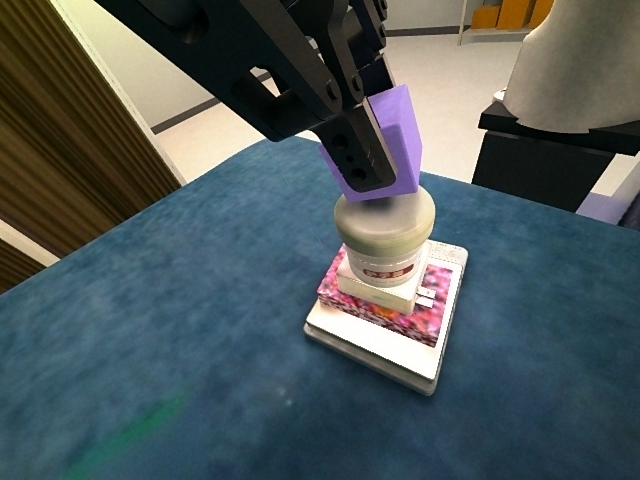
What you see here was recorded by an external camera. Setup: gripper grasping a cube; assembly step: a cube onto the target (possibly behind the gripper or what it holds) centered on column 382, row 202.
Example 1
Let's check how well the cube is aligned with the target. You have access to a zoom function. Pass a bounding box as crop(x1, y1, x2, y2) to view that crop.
crop(290, 120, 470, 300)
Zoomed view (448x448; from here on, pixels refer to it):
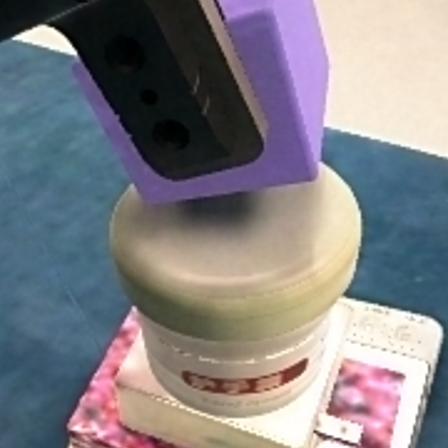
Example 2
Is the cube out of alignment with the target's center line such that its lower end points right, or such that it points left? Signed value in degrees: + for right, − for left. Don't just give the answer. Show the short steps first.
Lower end at [238, 137]
10 mm back along its center line: [224, 99]
If it were straight, that would be at [237, 96]
The difference has a component of 13.1 px left
At about 4.98 px/mm, that's 13.1 / 4.98 = 2.6 mm
Its rear end leans asin(2.6 / 10) = 15° that way, so its lower end points right
Answer: 15
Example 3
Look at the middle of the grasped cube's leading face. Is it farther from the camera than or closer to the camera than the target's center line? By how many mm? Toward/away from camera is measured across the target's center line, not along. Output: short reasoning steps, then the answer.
Lower end at [238, 137], target at [229, 204]
Gap along the axis ≈ 10.5 mm
Pushed straight on, it lands at [238, 176]
Its miss has a component of 27.5 px farther from the camera
Scale that way ≈ 2.82 px/mm
Offset = 27.5 / 2.82 = 9.8 mm
Answer: Farther, 9.8 mm
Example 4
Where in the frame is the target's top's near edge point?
[230, 286]
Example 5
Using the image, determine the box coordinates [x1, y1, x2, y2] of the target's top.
[119, 139, 348, 285]
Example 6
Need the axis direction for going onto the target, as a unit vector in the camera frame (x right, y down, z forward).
[0.19, 0.67, 0.72]
